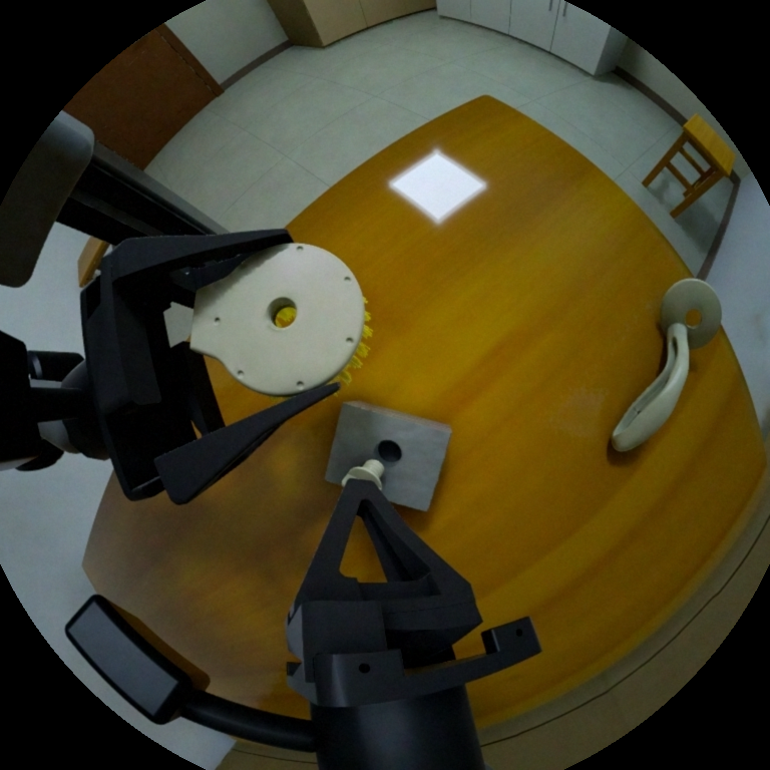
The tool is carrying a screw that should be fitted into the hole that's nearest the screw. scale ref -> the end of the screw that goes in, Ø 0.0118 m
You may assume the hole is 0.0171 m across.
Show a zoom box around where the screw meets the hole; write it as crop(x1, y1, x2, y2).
crop(340, 420, 450, 530)
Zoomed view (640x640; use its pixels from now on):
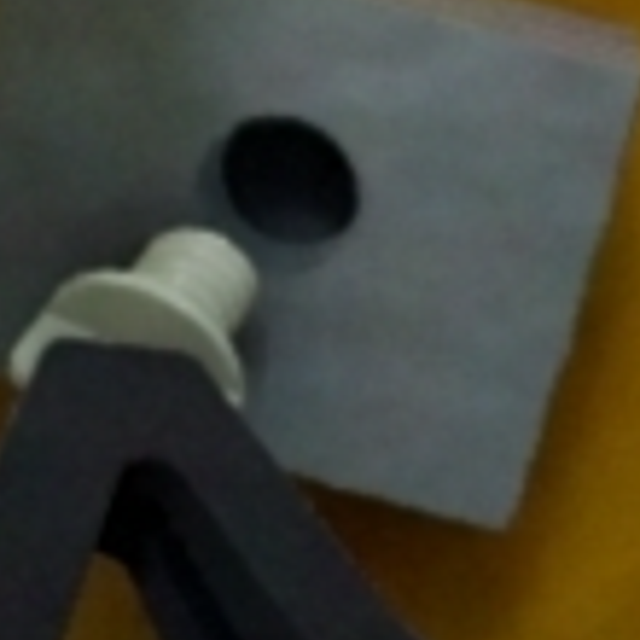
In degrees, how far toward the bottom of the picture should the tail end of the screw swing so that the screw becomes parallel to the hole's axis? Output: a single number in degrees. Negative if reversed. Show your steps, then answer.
Leading end at (206, 270)
10 mm back along its center line: (164, 329)
If it were straight, that would be at (183, 296)
The difference has a component of 37.6 px toward the bottom of the picture
At about 10.04 px/mm, that's 37.6 / 10.04 = 3.7 mm
Its tail end leans asin(3.7 / 10) = 22° that way, so its leading end points toward the top of the picture
So: -22
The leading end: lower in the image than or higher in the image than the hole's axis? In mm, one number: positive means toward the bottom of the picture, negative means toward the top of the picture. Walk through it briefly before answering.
Leading end at (206, 270), hole at (275, 196)
Gap along the axis ≈ 6.5 mm
Pushed straight in, it lands at (219, 254)
Its miss has a component of 60.9 px toward the bottom of the picture
Scale that way ≈ 9.42 px/mm
Offset = 60.9 / 9.42 = 6.5 mm
So: 6.5
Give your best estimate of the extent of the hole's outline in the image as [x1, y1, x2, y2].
[194, 114, 359, 276]
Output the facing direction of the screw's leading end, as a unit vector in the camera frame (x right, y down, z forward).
[0.38, -0.35, 0.86]
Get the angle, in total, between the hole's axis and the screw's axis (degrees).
26 deg
